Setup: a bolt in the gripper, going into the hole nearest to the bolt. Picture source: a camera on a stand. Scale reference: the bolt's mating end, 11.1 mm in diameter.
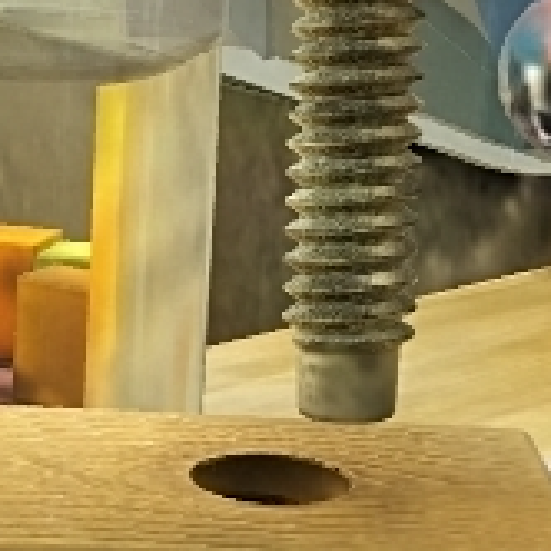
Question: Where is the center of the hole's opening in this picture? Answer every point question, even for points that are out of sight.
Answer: [271, 477]

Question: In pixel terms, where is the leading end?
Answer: [346, 417]

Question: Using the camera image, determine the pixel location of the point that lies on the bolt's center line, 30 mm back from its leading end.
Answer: [357, 64]

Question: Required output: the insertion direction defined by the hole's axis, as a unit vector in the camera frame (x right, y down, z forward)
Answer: [-0.06, 0.98, 0.18]

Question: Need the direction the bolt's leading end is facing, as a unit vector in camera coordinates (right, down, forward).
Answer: [-0.03, 1.00, 0.09]

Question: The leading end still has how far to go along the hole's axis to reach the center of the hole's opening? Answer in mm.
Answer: 5.6 mm

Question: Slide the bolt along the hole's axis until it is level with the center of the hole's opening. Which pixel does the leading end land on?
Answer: [342, 479]

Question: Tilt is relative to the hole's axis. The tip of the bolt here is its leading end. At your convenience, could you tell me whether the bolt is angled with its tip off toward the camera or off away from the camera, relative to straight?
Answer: Toward

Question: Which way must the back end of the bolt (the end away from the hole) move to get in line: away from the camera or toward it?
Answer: Toward it

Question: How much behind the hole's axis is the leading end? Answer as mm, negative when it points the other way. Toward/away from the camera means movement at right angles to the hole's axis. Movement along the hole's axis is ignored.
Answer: +0.7

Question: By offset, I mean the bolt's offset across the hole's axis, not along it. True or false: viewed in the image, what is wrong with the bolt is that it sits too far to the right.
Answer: True

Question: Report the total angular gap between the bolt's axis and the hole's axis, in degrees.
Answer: 5 degrees

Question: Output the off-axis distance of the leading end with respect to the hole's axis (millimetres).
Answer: 6.1 mm
